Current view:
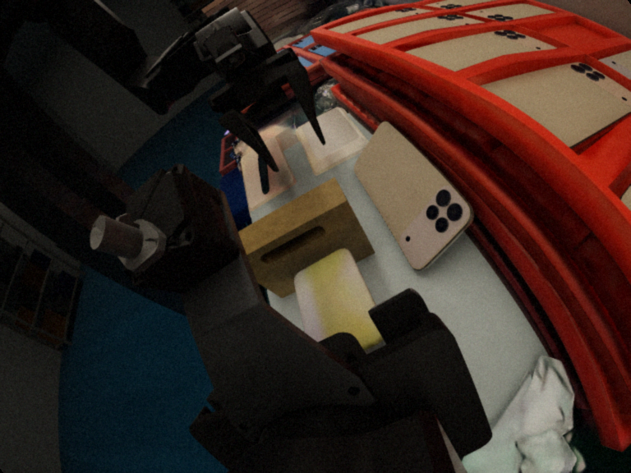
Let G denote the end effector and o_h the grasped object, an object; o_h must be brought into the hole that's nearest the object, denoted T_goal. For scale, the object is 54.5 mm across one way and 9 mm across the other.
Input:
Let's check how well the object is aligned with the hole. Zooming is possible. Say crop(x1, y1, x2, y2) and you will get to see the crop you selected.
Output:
crop(220, 170, 390, 340)
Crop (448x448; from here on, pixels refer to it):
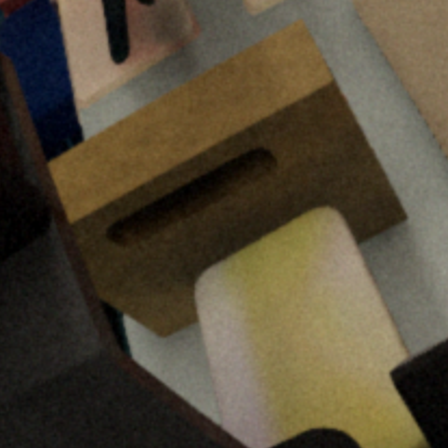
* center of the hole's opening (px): (189, 199)
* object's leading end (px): (263, 243)
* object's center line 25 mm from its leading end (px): (282, 298)
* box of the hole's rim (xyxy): [105, 147, 277, 246]
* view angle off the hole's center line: 51 deg
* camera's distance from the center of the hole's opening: 22.4 cm
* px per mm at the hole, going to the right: 3.2
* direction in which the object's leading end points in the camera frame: [-0.21, -0.58, 0.79]
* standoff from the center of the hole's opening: 12.1 mm
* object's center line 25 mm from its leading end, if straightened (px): (285, 307)
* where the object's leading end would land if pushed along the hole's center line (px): (254, 214)
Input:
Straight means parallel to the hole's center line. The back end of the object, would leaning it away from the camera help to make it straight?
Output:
Yes
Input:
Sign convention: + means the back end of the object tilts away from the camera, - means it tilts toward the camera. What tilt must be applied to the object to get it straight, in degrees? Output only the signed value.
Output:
+12
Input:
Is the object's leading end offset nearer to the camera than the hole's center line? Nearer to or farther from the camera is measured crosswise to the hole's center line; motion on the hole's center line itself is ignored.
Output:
no
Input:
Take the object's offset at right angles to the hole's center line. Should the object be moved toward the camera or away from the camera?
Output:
toward the camera
